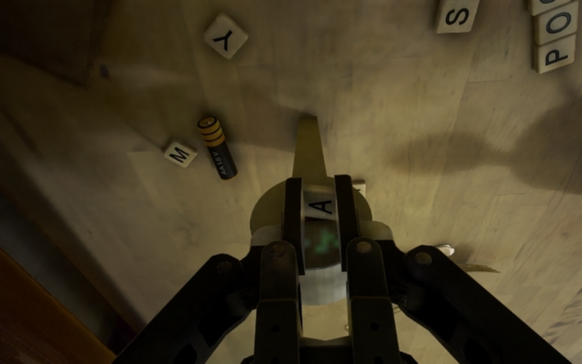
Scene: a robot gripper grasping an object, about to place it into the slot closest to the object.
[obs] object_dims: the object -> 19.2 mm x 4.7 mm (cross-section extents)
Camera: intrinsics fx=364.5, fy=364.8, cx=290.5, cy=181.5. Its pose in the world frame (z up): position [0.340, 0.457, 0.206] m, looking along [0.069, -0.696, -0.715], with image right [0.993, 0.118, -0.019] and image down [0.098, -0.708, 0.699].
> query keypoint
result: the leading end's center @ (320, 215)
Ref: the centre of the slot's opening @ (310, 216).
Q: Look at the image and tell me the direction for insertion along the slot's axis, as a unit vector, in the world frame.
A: [0.21, -0.98, 0.00]

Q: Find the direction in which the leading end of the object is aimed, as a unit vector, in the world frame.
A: [0.21, -0.98, -0.03]

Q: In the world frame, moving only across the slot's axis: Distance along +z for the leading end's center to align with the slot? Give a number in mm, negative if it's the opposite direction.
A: -3

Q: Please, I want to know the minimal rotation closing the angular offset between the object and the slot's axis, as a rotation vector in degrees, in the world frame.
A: [-2, 0, 0]

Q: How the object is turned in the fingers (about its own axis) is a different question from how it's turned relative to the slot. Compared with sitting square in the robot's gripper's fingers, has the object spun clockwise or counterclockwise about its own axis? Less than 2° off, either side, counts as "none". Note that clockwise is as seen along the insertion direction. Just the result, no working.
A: clockwise

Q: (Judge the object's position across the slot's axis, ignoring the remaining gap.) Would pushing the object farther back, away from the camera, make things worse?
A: No

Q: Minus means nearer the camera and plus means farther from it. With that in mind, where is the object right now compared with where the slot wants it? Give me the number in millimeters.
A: -3 mm

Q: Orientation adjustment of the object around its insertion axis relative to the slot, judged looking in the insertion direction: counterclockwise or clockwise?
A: counterclockwise

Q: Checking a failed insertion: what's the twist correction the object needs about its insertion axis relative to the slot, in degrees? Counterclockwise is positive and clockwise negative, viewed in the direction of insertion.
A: 13°

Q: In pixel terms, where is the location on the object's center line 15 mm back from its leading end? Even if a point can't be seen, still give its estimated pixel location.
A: (319, 195)

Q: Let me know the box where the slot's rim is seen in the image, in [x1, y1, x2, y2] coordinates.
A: [289, 210, 330, 221]

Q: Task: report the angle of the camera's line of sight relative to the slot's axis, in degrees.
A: 40°

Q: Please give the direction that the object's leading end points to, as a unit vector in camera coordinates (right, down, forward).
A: [0.09, 0.69, 0.72]

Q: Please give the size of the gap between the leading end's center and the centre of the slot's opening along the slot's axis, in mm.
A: 4 mm

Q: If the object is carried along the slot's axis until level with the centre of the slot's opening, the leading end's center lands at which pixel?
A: (321, 220)

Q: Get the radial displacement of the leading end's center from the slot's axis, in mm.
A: 6 mm
